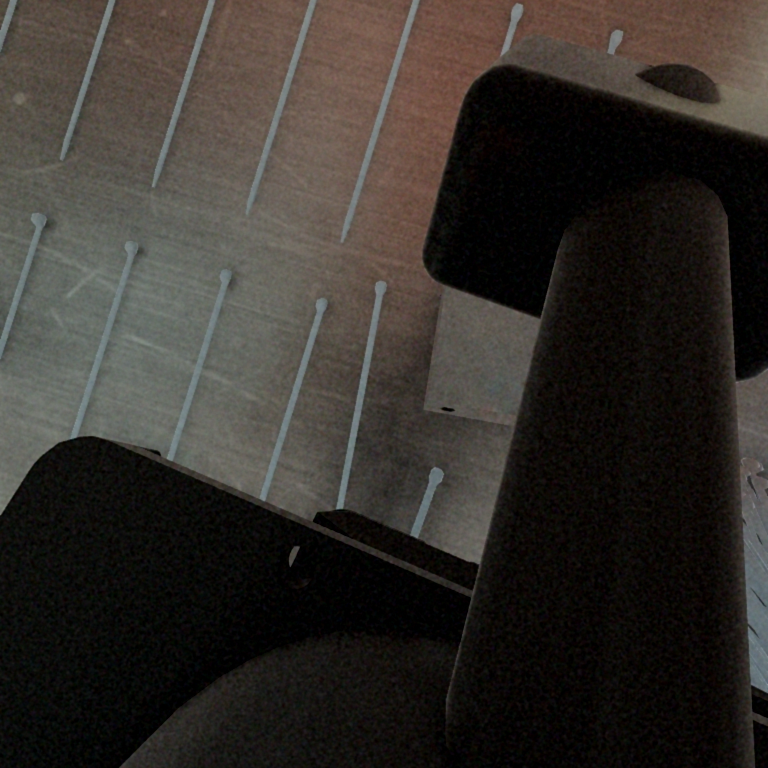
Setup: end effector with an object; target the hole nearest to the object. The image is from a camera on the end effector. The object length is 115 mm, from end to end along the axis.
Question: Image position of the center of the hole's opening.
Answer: (447, 409)

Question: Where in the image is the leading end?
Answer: (438, 468)

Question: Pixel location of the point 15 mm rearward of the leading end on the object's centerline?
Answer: (423, 510)

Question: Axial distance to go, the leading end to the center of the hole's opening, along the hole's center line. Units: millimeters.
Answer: 20 mm

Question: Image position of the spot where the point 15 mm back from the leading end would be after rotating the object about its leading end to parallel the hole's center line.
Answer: (432, 513)

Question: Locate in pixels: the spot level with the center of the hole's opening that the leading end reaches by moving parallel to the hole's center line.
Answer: (446, 413)

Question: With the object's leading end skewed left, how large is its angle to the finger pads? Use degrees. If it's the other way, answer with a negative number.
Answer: 0

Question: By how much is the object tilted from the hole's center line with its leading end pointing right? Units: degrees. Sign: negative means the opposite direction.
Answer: 12

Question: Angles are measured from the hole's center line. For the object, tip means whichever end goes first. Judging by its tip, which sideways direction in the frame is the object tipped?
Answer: Right

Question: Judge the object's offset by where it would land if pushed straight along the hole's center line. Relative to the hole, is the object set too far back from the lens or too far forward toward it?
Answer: Too far back from the lens, 6 mm.

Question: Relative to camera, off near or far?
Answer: Far

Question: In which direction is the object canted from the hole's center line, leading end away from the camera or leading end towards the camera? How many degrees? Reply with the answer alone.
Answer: 3 degrees towards
